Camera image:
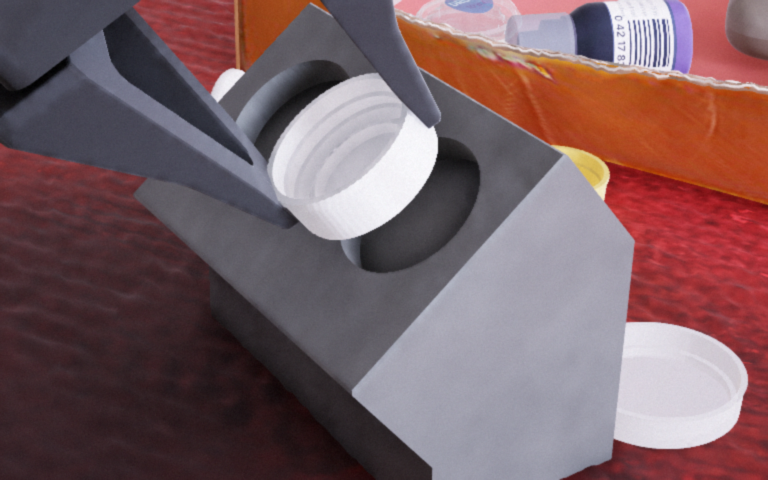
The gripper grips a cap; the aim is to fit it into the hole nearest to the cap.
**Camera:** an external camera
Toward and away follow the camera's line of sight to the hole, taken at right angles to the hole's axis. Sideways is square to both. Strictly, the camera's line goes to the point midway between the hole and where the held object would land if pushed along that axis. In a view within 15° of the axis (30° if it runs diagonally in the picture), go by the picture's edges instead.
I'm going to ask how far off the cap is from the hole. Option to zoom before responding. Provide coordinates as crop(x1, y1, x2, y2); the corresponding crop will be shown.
crop(240, 70, 510, 340)
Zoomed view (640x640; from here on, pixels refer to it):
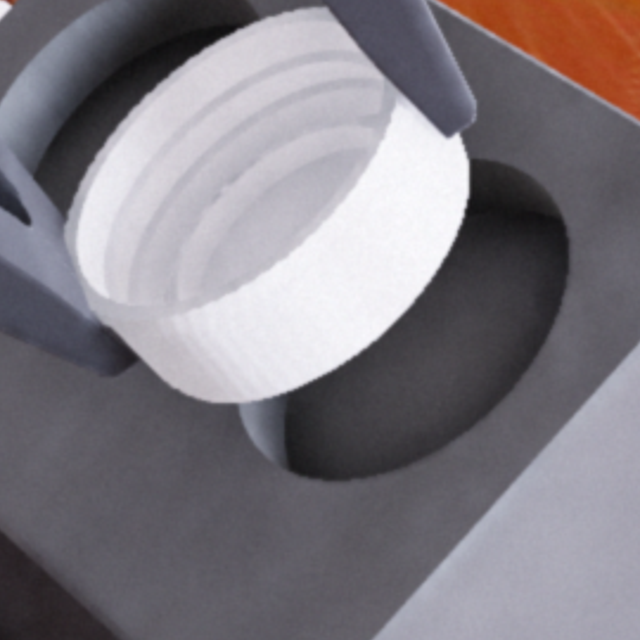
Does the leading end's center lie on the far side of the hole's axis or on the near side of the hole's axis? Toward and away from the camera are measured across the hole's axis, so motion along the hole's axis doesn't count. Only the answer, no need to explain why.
near side
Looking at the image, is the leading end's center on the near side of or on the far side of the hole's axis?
near side
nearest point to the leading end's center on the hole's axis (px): [324, 235]
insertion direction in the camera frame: [0.52, 0.54, 0.66]
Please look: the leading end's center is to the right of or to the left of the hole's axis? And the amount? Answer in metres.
0.0021 m left
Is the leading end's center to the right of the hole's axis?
no
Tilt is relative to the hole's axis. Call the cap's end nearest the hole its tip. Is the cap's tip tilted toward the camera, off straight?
Yes.
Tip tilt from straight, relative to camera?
6° toward the camera.
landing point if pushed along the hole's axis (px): [391, 341]
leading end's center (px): [315, 260]
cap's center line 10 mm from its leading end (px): [251, 187]
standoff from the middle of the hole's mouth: 0.0128 m
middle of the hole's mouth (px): [399, 316]
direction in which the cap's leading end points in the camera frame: [0.55, 0.61, 0.58]
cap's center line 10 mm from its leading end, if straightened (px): [254, 194]
